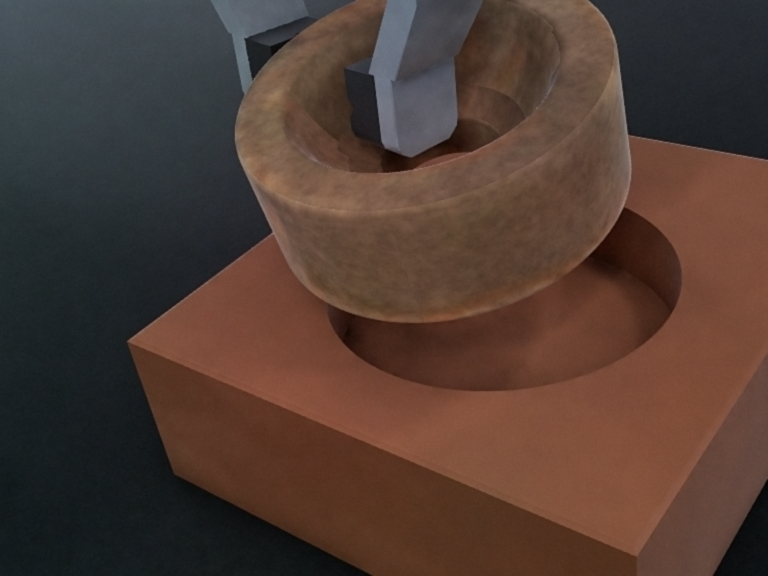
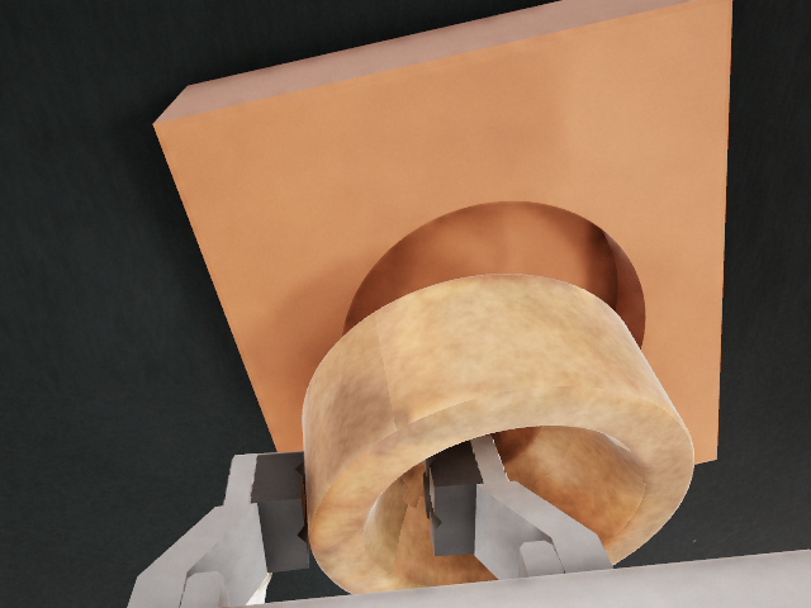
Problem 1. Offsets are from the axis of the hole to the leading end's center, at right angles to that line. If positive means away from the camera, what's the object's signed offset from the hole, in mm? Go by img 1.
+5.8 mm
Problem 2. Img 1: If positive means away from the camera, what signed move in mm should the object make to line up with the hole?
-5.8 mm
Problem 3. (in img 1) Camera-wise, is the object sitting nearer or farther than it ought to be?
farther
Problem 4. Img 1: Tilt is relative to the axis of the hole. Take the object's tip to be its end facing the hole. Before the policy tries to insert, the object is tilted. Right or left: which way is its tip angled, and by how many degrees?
Right, 7 degrees
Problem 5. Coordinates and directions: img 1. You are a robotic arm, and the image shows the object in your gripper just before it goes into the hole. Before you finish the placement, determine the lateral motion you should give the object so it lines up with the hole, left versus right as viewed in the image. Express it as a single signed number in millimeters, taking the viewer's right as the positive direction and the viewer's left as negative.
+8.8 mm
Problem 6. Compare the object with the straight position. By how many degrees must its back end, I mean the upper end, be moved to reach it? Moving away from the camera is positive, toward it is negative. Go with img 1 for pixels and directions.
+11°
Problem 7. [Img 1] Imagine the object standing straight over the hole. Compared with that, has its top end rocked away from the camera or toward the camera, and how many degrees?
Toward the camera, 11 degrees.
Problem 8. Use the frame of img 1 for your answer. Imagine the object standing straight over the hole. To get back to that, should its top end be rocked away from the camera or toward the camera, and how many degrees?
Away from the camera, 11 degrees.
